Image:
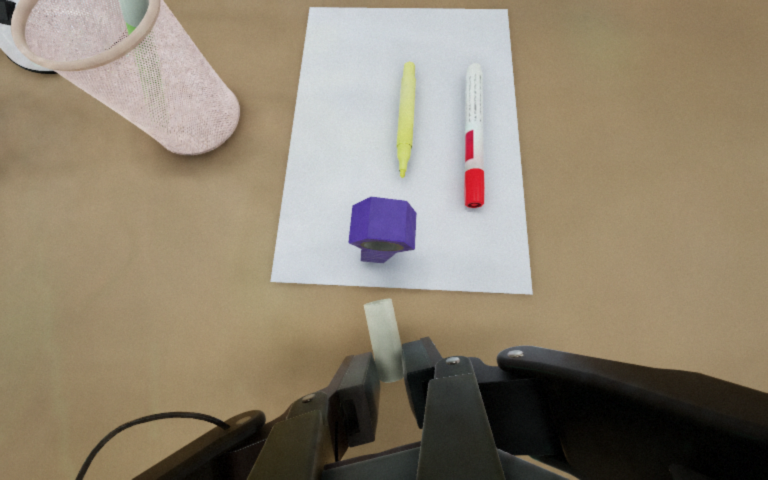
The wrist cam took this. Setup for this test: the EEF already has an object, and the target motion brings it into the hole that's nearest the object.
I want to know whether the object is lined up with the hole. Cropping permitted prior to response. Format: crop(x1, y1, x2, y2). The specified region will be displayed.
crop(260, 190, 470, 400)
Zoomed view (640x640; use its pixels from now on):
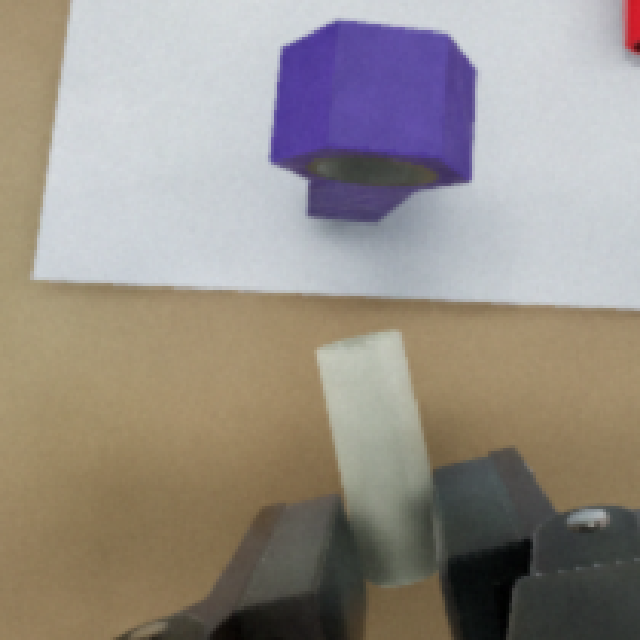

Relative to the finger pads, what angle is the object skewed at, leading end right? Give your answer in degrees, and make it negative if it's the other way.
1

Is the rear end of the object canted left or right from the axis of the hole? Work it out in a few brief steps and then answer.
Leading end at (358, 340)
30 mm back along its center line: (394, 515)
If it were straight, that would be at (343, 525)
The difference has a component of 50.8 px right
At about 5.9 px/mm, that's 50.8 / 5.9 = 8.6 mm
Its rear end leans asin(8.6 / 30) = 17° that way, so its leading end points left
=> Right

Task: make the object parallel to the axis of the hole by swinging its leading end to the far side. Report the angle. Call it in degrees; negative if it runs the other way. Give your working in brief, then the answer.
If it were straight, the object would be seen about 90° from end-on
It's seen about 96° from end-on
Its rear end leans 96 - 90 = 6° to the far side, so its leading end points to the near side
=> 6
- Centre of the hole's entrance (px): (371, 172)
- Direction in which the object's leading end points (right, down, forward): [-0.21, -0.97, 0.12]
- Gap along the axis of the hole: 30.8 mm
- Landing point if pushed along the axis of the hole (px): (371, 170)
